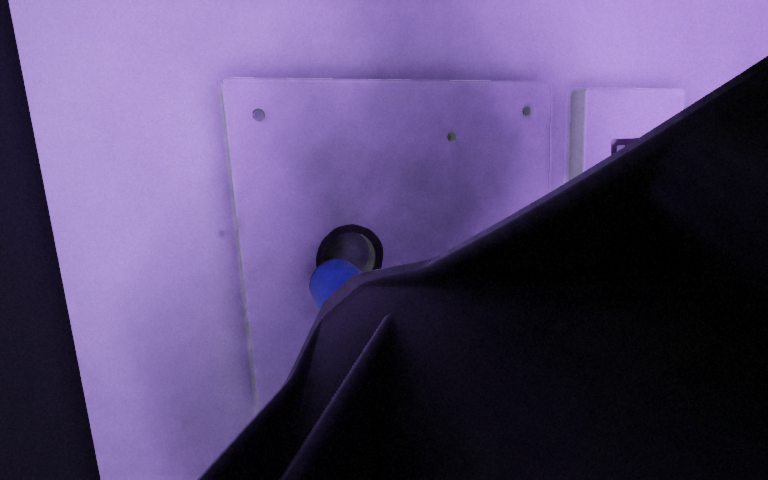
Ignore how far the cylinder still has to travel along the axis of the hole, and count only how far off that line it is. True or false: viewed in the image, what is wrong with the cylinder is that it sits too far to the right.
False
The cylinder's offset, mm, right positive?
-6.1 mm
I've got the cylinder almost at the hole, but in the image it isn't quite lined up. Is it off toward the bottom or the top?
bottom
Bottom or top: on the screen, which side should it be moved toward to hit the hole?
top
